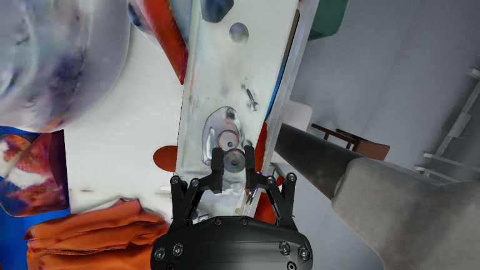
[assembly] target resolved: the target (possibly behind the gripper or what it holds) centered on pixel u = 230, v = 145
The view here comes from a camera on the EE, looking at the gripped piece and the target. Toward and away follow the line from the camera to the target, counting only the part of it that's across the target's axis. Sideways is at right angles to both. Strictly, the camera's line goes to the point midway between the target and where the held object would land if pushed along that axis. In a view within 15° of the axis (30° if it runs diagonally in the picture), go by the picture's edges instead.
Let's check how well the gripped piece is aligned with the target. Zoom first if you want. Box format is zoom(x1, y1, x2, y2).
zoom(200, 100, 300, 200)
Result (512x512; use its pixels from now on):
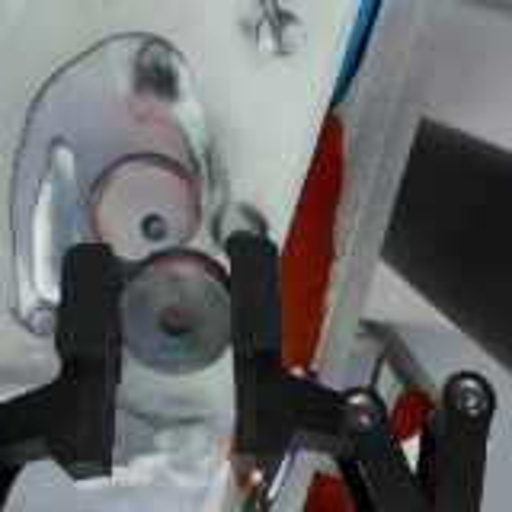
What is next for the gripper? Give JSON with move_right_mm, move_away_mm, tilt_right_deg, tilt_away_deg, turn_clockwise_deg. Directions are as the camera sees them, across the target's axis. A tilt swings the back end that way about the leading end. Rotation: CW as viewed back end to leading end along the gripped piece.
{"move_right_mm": 1.0, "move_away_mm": -2.1, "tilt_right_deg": 12, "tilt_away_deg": 9, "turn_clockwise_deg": 0}
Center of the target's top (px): [155, 231]
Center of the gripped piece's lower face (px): [179, 301]
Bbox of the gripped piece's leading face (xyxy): [123, 246, 236, 354]
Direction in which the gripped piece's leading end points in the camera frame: [0.03, -0.22, 0.97]
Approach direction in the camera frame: [-0.22, -0.29, 0.93]
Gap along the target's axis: 30.4 mm
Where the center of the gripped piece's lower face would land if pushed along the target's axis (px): [154, 241]
